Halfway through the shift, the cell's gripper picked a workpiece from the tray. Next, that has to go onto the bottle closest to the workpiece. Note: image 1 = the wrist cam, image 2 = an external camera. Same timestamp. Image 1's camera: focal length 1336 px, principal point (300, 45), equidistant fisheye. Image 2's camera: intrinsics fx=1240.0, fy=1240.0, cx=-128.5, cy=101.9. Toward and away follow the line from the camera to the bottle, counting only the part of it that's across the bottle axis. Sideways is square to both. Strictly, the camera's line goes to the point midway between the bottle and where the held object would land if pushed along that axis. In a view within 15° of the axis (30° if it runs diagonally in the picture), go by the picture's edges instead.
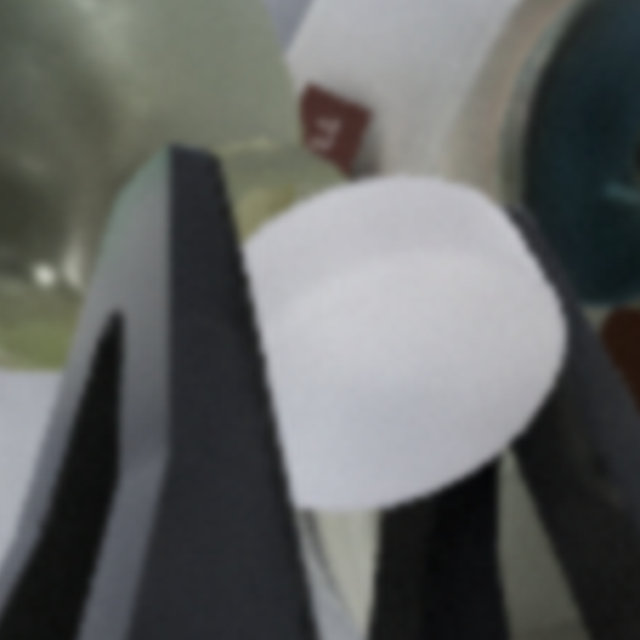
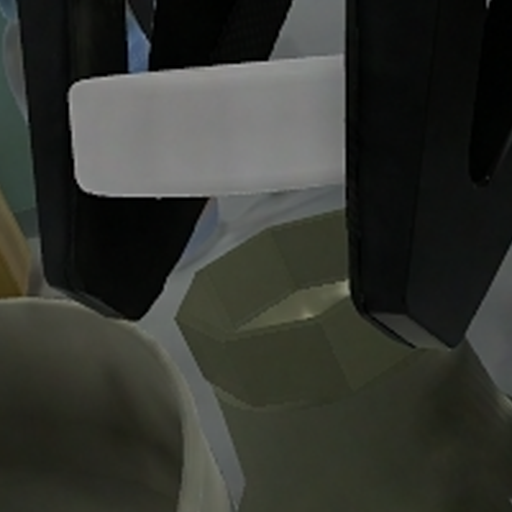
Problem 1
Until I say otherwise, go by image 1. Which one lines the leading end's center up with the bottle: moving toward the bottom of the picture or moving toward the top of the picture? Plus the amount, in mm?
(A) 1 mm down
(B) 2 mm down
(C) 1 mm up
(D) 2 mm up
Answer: B
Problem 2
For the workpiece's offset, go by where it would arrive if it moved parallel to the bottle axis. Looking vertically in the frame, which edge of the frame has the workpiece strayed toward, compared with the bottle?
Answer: The top edge
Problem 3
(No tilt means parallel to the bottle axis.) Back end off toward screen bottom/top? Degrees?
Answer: Toward screen bottom, 24°
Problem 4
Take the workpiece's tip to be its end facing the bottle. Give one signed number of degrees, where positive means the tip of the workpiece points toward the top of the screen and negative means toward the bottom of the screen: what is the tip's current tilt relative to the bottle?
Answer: 24
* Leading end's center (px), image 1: (361, 308)
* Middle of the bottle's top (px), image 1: (284, 288)
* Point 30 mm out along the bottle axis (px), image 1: (472, 414)
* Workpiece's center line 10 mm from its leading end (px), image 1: (395, 386)
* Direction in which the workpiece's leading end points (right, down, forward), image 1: [-0.26, -0.52, 0.81]
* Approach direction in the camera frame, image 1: [-0.52, -0.20, 0.83]
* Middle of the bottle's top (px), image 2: (291, 270)
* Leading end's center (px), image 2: (232, 180)
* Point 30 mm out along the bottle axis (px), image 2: (171, 17)
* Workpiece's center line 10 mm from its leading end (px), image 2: (223, 82)
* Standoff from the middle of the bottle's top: 12 mm
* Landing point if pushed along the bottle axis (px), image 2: (281, 284)
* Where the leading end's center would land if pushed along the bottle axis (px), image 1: (291, 263)
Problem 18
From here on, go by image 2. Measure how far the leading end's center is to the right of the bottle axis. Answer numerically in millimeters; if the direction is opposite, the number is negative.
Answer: -1
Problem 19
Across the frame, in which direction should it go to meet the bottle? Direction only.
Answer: right
